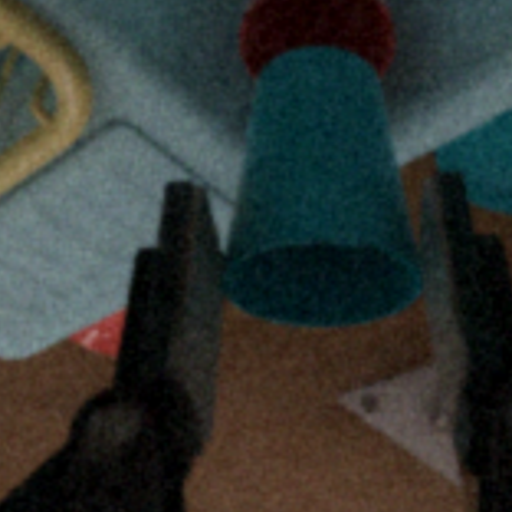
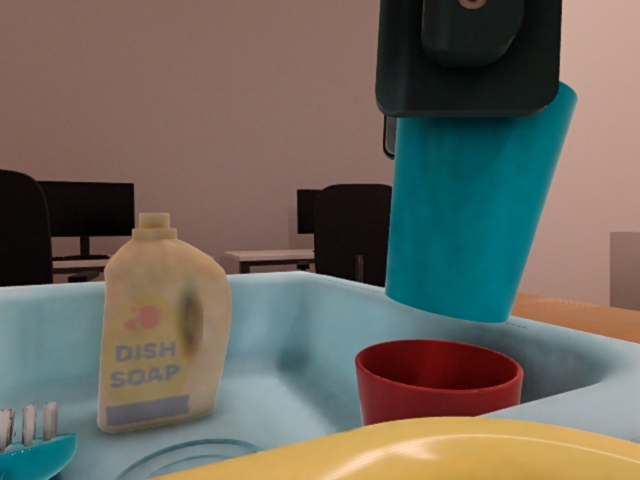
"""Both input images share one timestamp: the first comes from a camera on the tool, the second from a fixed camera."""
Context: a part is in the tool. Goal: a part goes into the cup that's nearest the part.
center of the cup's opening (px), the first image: (316, 46)
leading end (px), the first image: (317, 88)
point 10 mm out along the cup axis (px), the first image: (317, 69)
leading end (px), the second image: (443, 305)
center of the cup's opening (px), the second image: (434, 360)
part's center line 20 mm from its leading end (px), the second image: (457, 229)
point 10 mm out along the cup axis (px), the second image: (434, 322)
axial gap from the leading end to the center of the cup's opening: 14.6 mm
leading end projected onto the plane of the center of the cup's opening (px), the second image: (444, 360)
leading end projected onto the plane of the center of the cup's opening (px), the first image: (317, 53)
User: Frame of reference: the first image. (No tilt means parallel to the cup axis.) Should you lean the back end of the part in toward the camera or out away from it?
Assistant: toward
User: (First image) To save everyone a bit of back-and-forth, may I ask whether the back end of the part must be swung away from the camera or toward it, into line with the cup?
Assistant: Toward
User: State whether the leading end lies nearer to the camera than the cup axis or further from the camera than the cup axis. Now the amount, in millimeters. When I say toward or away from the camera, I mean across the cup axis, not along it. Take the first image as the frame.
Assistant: 2.5 mm further
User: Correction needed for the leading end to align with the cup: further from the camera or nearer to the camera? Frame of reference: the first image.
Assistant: nearer
